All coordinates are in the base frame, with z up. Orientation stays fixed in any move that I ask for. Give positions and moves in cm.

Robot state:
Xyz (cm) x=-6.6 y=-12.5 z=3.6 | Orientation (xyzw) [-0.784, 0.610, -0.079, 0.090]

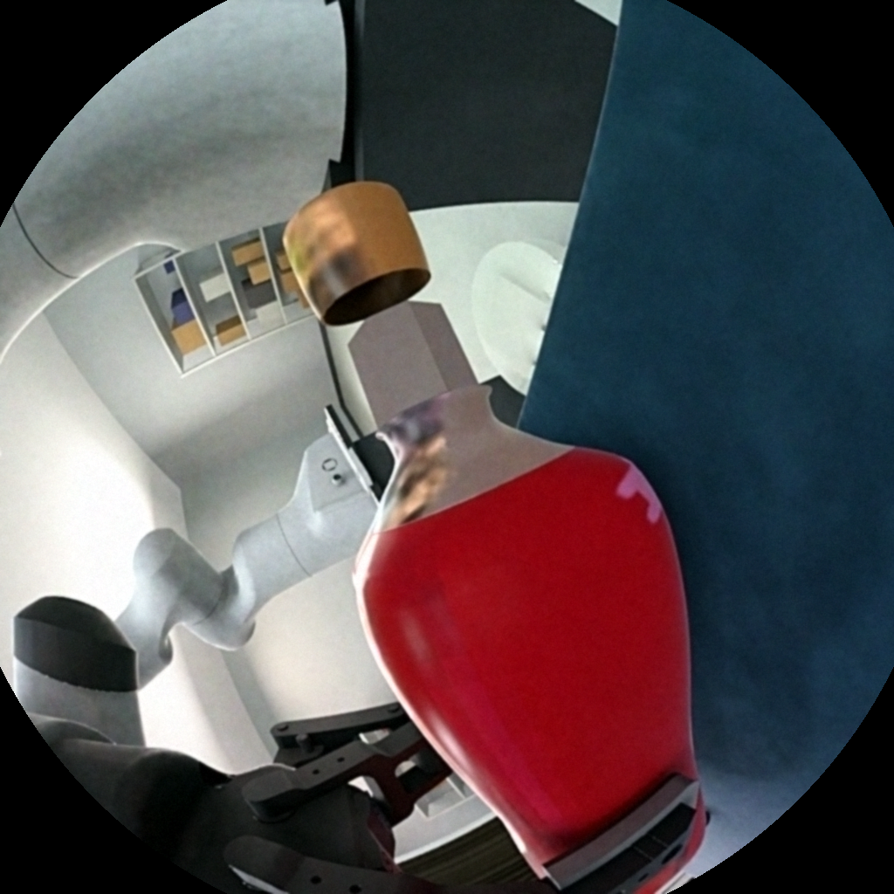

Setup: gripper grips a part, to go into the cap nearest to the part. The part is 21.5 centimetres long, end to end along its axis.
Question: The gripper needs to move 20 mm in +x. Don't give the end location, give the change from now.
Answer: x=2.0 y=0.0 z=0.0
